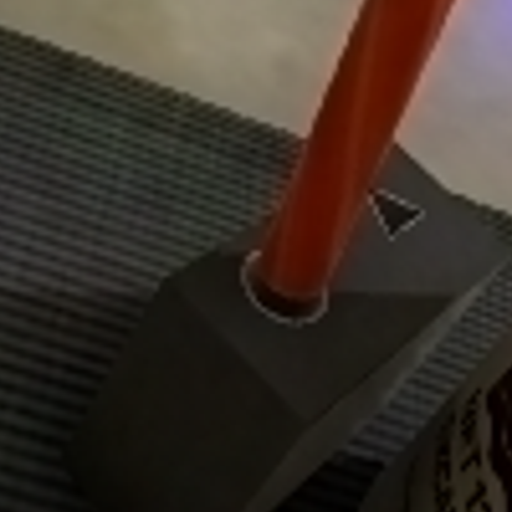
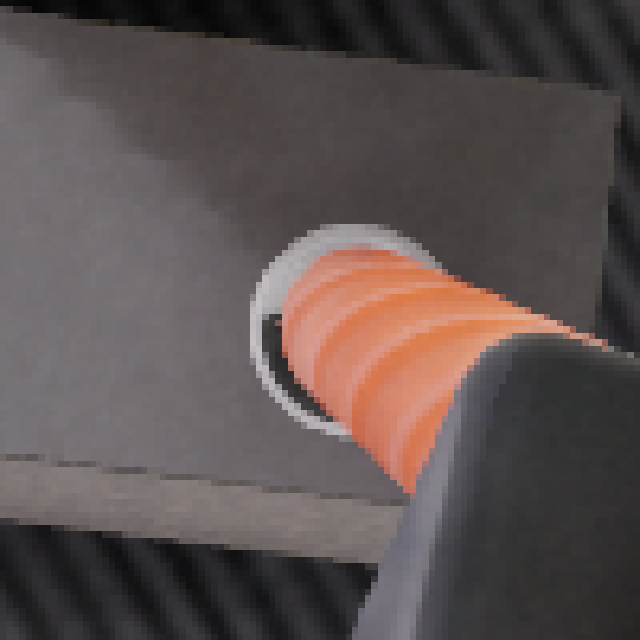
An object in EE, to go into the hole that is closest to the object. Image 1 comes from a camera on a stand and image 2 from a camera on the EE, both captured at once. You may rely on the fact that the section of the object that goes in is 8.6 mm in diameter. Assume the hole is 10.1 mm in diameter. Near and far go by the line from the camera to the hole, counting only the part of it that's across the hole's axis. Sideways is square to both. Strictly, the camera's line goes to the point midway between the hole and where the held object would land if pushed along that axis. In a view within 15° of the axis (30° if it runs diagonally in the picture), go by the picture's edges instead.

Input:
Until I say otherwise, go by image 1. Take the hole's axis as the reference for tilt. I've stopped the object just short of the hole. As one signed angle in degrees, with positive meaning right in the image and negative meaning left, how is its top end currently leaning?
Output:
-8°
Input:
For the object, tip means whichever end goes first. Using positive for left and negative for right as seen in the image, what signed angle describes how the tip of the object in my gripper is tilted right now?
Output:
-8°
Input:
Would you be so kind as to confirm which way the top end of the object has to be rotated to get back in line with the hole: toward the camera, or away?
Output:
Toward
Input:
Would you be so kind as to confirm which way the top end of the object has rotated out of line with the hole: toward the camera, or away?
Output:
Away
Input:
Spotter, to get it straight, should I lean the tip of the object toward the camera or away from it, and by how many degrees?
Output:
Away from the camera, 4°
